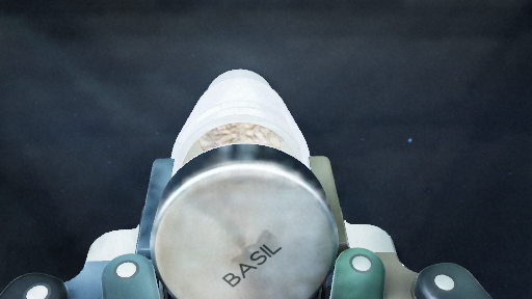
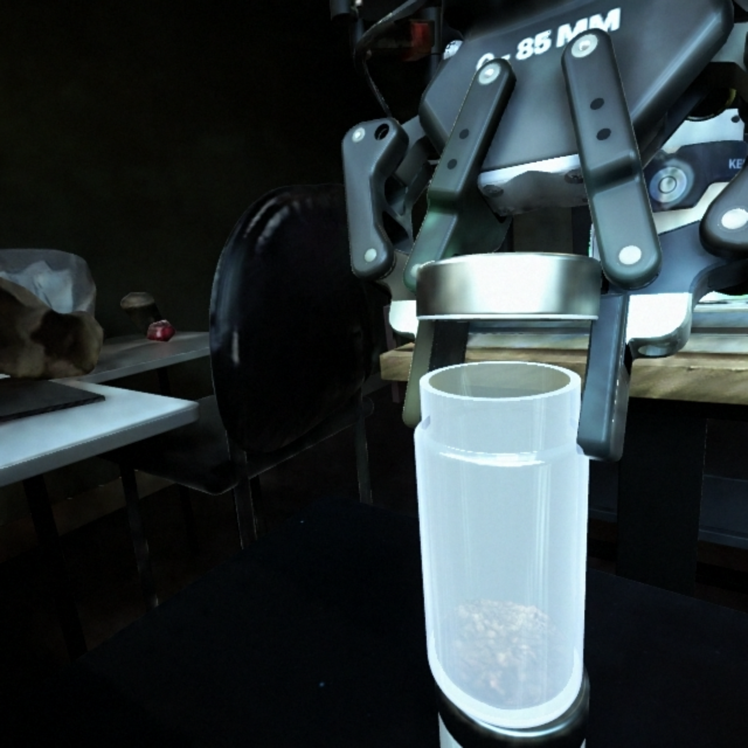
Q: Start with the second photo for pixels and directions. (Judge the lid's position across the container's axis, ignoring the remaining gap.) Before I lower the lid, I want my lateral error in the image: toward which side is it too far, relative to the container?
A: The right.

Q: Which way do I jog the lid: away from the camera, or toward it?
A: toward

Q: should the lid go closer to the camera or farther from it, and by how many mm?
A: closer to the camera, 6.1 mm

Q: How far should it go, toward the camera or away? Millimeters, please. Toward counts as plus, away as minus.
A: +6.1 mm

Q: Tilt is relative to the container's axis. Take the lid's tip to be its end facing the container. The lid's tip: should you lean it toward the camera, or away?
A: away

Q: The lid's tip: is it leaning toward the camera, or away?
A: toward

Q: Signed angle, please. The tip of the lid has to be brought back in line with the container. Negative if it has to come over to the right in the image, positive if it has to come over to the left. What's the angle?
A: -3°

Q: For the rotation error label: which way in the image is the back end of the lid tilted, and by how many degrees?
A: Right, 3°

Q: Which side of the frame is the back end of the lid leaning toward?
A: Right
